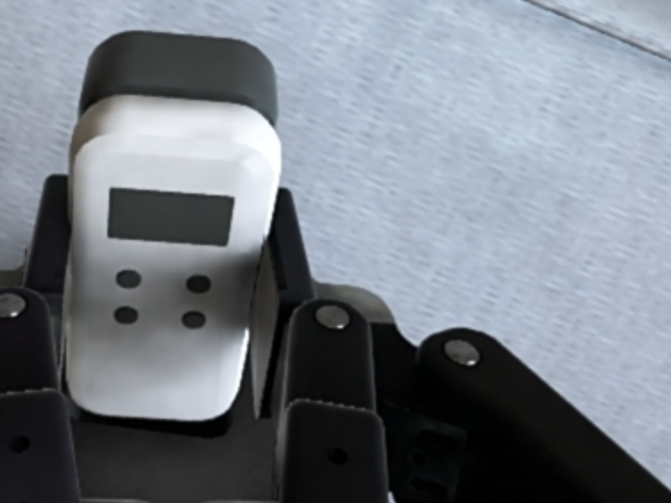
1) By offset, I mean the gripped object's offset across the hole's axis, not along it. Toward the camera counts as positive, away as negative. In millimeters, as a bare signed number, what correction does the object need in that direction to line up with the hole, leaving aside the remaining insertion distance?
-3
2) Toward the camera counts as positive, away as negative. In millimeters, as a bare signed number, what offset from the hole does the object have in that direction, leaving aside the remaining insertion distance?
3
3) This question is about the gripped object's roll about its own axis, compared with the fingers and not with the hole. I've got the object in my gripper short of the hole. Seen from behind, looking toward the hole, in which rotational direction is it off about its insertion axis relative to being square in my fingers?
Clockwise
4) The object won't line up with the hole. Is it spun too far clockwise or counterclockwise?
It's spun 4.5° too far counterclockwise.
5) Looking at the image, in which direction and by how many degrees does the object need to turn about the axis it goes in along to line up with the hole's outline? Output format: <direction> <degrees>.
clockwise 4.5
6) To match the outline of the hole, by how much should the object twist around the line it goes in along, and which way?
Clockwise, 4.5°.
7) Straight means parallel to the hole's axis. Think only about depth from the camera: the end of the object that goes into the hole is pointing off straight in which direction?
Away from the camera
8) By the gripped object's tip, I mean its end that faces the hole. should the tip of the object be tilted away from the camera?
no
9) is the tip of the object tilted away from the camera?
yes
